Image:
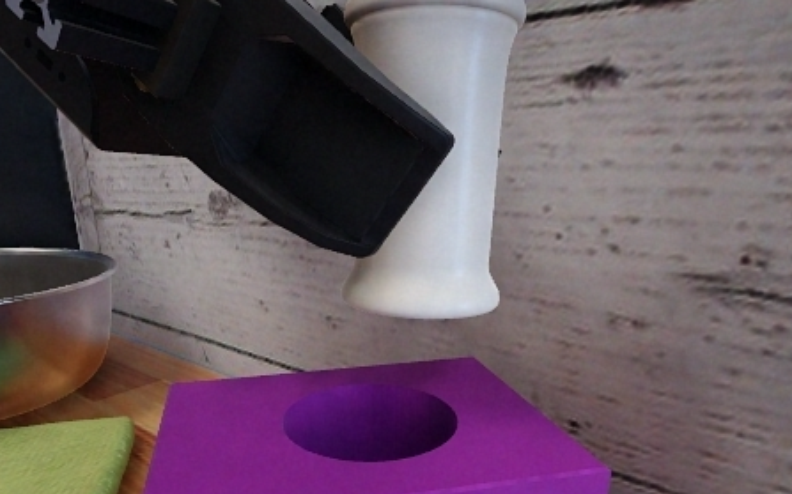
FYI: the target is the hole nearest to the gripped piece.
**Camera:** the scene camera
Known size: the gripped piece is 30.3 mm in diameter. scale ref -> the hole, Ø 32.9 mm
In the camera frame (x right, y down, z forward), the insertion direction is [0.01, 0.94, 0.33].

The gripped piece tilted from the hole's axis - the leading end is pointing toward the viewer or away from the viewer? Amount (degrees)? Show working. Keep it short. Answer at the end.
Leading end at [418, 302]
50 mm back along its center line: [434, 11]
If it were straight, that would be at [425, 7]
The difference has a component of 3.5 px away from the viewer
At about 1.45 px/mm, that's 3.5 / 1.45 = 2.4 mm
Its back end leans asin(2.4 / 50) = 3° that way, so its leading end points toward the viewer
Answer: toward, 3°
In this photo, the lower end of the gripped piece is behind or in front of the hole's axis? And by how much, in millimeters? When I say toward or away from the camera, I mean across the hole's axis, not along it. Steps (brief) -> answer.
Leading end at [418, 302], hole at [369, 417]
Gap along the axis ≈ 19.6 mm
Pushed straight in, it lands at [416, 395]
Its miss has a component of 22.8 px away from the viewer
Scale that way ≈ 2.13 px/mm
Offset = 22.8 / 2.13 = 10.7 mm
Answer: behind, 10.7 mm
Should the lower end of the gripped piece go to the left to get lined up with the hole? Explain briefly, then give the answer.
Leading end at [418, 302], hole at [369, 417]
Gap along the axis ≈ 19.6 mm
Pushed straight in, it lands at [416, 395]
Its miss has a component of 46.2 px to the right
Scale that way ≈ 5.07 px/mm
Offset = 46.2 / 5.07 = 9.1 mm
Answer: yes
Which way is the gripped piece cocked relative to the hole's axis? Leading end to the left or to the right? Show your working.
Leading end at [418, 302]
50 mm back along its center line: [434, 11]
If it were straight, that would be at [425, 7]
The difference has a component of 9.8 px to the right
At about 6.03 px/mm, that's 9.8 / 6.03 = 1.6 mm
Its back end leans asin(1.6 / 50) = 2° that way, so its leading end points to the left
Answer: left
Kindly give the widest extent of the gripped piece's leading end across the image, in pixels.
158 px
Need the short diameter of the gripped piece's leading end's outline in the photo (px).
32 px
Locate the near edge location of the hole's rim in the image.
[365, 462]
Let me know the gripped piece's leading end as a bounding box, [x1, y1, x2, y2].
[340, 288, 498, 320]
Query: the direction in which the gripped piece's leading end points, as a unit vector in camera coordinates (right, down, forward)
[-0.02, 0.96, 0.29]
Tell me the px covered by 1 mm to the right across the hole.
5.3
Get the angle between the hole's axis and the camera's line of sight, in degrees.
64°
